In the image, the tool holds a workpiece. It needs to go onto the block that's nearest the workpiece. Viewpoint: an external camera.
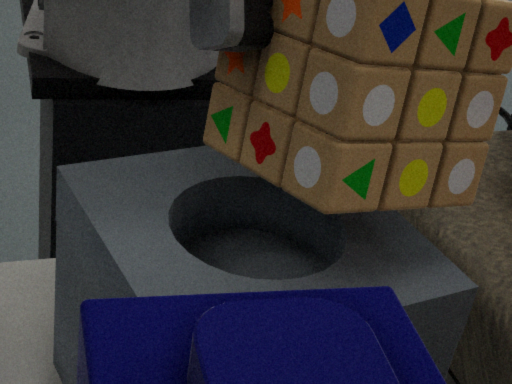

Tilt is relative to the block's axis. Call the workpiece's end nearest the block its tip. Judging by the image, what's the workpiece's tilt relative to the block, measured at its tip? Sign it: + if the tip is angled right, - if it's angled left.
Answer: -2°
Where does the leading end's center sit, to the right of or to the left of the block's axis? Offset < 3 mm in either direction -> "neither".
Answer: Right
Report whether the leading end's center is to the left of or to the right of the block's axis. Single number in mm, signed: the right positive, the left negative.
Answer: +19.1
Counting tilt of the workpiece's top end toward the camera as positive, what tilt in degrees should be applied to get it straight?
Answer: 14°
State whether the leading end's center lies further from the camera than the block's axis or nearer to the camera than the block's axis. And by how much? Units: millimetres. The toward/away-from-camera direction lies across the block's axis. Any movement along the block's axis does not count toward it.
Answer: Further, 6.5 mm
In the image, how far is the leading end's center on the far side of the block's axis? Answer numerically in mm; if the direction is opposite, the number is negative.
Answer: +6.5
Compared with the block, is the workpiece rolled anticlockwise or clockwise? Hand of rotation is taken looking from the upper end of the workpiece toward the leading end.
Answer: Anticlockwise
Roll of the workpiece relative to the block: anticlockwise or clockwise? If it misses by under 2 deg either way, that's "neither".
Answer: Anticlockwise
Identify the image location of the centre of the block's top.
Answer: [258, 223]
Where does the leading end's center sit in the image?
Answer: [335, 175]
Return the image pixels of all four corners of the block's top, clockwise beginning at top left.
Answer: [56, 165], [312, 131], [479, 287], [176, 364]
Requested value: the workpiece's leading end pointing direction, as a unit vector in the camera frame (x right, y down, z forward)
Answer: [-0.19, 0.93, 0.30]
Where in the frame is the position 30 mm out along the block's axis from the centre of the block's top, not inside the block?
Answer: [273, 133]
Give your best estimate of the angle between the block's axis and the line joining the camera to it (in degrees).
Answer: 56 deg
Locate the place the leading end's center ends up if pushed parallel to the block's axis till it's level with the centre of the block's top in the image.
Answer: [324, 224]
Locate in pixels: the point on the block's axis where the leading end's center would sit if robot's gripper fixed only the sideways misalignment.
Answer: [266, 173]
